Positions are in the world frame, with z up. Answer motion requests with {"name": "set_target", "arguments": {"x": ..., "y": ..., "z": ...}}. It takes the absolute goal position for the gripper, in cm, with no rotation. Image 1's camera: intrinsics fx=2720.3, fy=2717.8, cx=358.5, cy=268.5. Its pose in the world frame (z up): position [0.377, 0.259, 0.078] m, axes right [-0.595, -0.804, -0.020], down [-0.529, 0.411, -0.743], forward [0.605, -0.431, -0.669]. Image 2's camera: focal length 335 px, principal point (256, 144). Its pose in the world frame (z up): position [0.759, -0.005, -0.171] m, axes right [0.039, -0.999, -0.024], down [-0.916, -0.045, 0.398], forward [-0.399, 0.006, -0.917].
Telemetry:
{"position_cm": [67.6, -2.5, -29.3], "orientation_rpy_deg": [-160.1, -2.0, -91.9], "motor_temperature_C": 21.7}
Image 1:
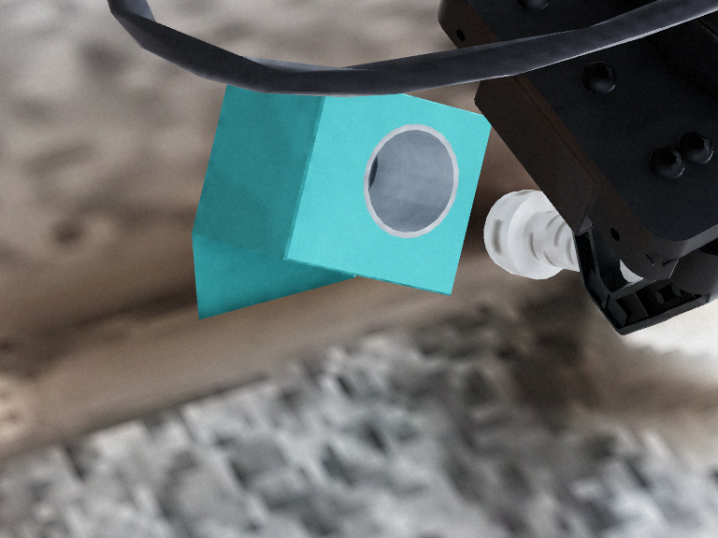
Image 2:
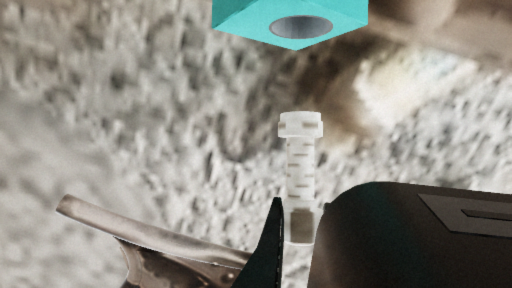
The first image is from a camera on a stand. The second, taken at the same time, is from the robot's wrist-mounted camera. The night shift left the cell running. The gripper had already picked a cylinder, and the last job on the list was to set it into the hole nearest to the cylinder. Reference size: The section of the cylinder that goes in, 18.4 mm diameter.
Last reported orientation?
[-160.1, -2.0, -91.9]
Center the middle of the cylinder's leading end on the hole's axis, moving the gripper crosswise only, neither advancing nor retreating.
{"name": "set_target", "arguments": {"x": 67.9, "y": -2.3, "z": -28.6}}
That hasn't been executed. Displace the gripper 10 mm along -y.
{"name": "set_target", "arguments": {"x": 67.6, "y": -3.5, "z": -29.3}}
